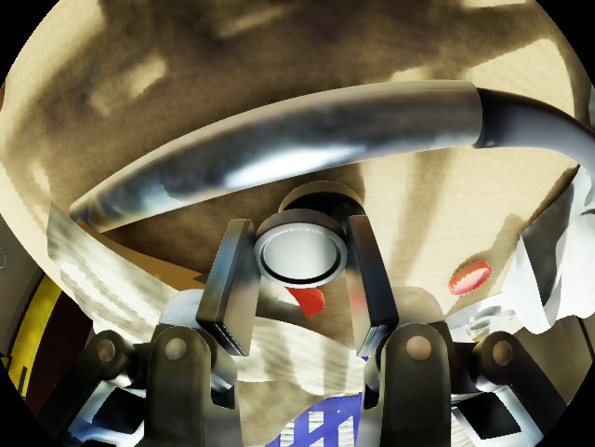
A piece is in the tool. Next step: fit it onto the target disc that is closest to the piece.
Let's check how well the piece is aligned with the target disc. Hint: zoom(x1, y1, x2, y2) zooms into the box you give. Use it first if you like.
zoom(200, 130, 410, 340)
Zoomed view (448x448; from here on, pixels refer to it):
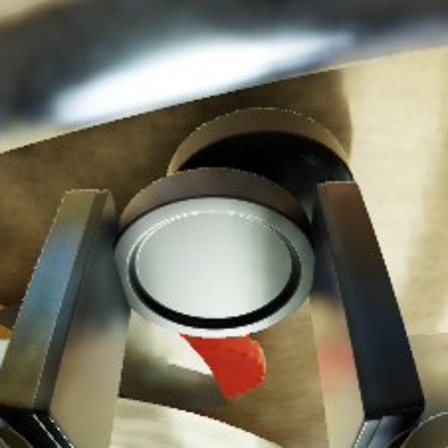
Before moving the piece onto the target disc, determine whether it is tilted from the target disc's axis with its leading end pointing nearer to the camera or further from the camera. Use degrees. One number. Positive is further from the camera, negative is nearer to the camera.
3.8
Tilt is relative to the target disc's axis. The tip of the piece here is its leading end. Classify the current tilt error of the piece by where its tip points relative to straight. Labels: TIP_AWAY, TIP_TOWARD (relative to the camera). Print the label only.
TIP_AWAY
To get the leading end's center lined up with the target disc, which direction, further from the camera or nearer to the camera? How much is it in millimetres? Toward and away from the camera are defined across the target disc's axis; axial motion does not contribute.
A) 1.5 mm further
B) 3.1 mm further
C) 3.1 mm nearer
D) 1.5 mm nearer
C
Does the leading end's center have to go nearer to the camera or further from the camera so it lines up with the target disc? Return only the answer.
nearer
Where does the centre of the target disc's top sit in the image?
[261, 212]
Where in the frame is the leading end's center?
[214, 247]
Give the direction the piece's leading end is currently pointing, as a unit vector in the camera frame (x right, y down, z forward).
[0.02, -0.62, 0.78]
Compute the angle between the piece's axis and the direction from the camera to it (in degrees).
44.5°
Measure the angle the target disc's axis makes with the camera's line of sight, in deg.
44.4°
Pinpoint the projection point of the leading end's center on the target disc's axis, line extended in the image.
[263, 232]
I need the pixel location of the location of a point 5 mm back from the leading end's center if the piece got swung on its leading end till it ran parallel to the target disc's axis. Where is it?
[214, 271]
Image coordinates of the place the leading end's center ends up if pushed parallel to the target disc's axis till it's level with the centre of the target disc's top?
[214, 228]
